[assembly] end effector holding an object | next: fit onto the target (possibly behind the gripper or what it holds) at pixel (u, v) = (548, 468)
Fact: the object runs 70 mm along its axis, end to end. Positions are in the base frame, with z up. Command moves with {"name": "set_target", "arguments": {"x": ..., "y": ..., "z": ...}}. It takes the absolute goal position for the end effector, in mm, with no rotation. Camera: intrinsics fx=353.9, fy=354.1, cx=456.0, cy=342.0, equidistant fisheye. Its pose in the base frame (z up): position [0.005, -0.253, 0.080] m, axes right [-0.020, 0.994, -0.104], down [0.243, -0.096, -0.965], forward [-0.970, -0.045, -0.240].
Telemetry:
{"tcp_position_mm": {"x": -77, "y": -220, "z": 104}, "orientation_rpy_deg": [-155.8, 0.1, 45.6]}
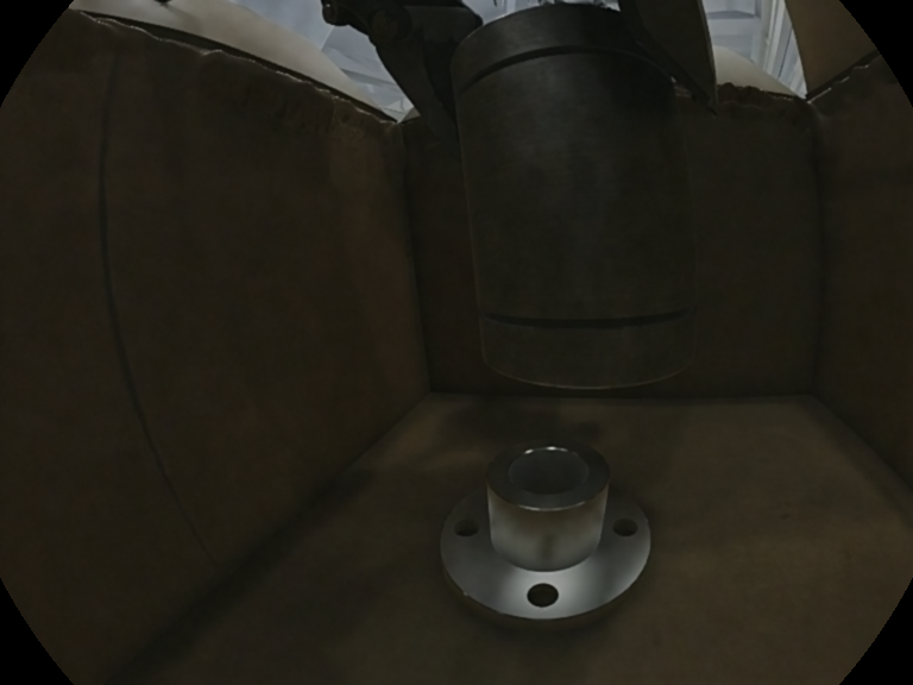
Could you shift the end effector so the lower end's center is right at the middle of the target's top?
{"name": "set_target", "arguments": {"x": -65, "y": -233, "z": 80}}
